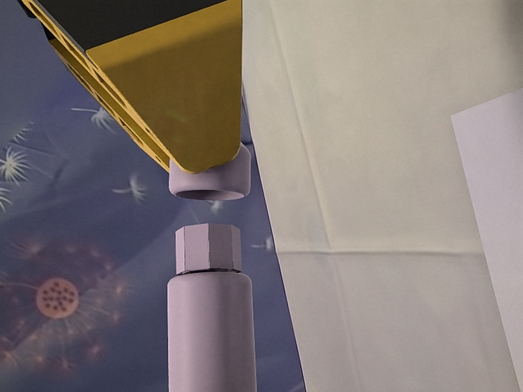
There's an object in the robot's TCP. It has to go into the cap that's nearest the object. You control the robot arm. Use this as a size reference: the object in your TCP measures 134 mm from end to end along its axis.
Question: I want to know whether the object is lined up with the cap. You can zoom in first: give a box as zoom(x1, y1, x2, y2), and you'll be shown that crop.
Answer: zoom(70, 82, 380, 392)
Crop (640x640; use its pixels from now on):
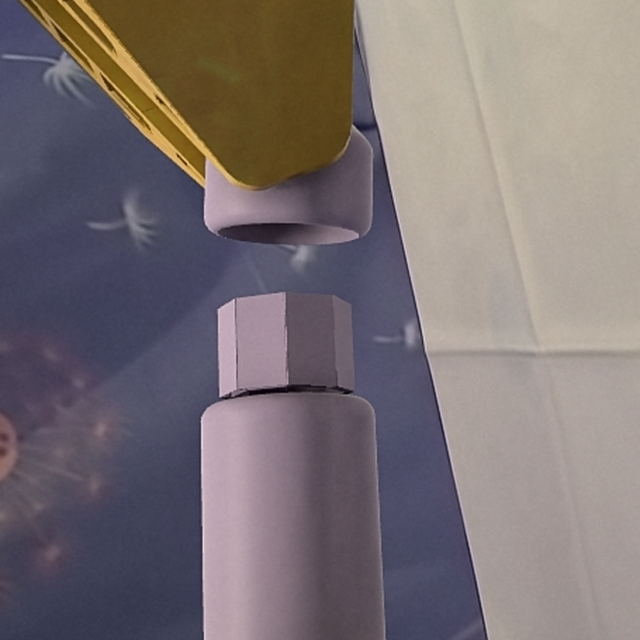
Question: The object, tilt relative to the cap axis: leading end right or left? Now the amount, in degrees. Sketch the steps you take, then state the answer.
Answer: Leading end at (284, 306)
30 mm back along its center line: (292, 547)
If it were straight, that would be at (279, 547)
The difference has a component of 12.7 px right
At about 8.18 px/mm, that's 12.7 / 8.18 = 1.6 mm
Its back end leans asin(1.6 / 30) = 3° that way, so its leading end points left
Final answer: 3 deg left
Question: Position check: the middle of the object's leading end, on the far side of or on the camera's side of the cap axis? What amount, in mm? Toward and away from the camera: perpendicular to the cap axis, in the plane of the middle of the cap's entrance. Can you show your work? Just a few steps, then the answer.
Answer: Leading end at (284, 306), cap at (288, 234)
Gap along the axis ≈ 9.5 mm
Pushed straight in, it lands at (286, 233)
Its miss has a component of 0.7 px towards the camera
Scale that way ≈ 1.18 px/mm
Offset = 0.7 / 1.18 = 0.6 mm
Final answer: 0.6 mm to the camera's side
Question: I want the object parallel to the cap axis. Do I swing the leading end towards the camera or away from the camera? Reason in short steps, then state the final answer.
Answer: Leading end at (284, 306)
30 mm back along its center line: (292, 547)
If it were straight, that would be at (279, 547)
The difference has a component of 2.4 px towards the camera
At about 0.71 px/mm, that's 2.4 / 0.71 = 3.4 mm
Its back end leans asin(3.4 / 30) = 7° that way, so its leading end points away from the camera
Final answer: towards
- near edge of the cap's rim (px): (288, 222)
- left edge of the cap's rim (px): (216, 232)
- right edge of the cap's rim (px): (359, 235)
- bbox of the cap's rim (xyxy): [216, 222, 359, 244]
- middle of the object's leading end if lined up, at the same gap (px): (286, 307)
